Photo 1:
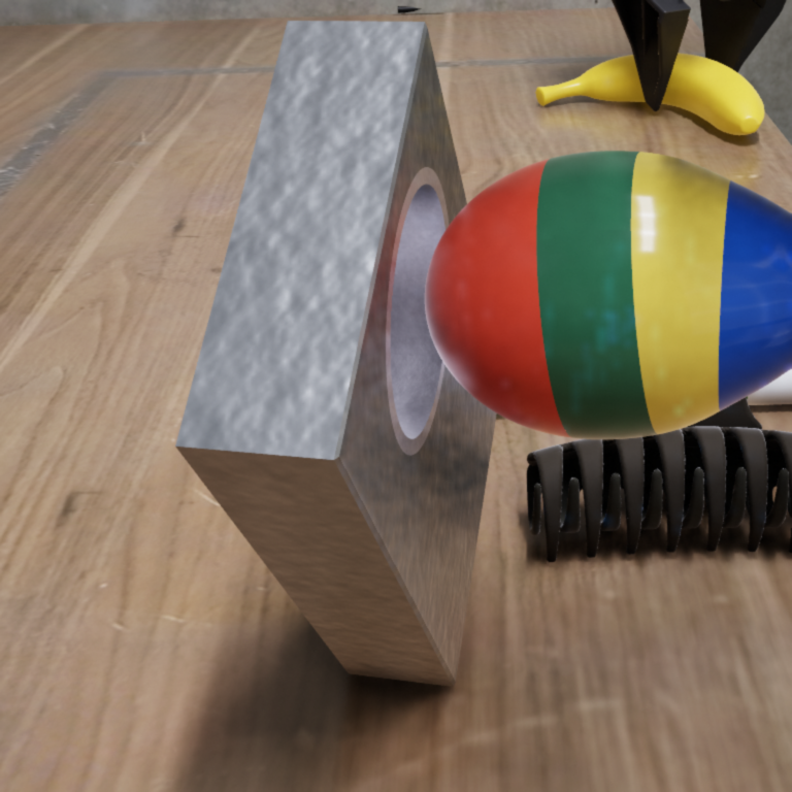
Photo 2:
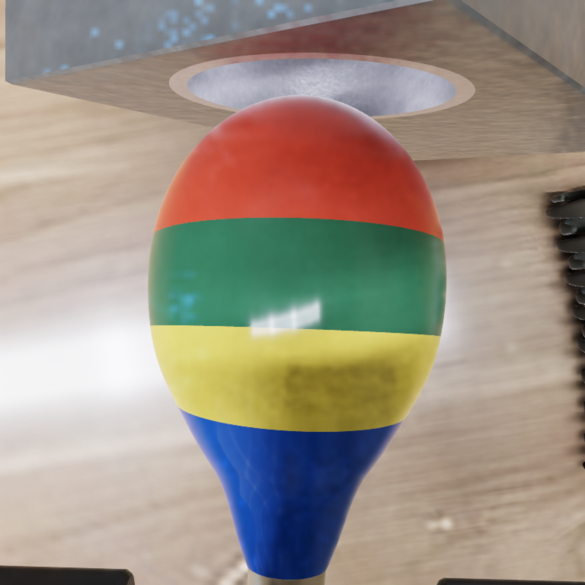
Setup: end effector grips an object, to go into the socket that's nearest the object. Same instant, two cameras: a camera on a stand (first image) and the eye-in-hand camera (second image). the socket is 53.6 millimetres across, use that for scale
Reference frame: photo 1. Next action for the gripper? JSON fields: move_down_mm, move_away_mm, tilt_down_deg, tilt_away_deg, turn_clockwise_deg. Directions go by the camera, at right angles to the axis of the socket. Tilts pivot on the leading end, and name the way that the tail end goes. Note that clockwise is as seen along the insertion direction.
{"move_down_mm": 2.5, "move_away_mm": 4.7, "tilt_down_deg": 4, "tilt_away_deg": 2, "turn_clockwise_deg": 0}
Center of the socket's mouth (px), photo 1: (421, 312)
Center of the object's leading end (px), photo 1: (428, 300)
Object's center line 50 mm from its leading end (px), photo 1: (673, 295)
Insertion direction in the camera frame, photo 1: [-0.97, -0.07, 0.23]
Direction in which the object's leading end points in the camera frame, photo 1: [-0.96, 0.00, 0.28]
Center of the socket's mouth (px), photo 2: (320, 93)
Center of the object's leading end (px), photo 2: (303, 100)
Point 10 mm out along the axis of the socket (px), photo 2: (319, 143)
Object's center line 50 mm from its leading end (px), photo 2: (294, 354)
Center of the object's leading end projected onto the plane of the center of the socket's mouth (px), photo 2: (304, 88)
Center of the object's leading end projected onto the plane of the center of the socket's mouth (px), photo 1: (417, 300)
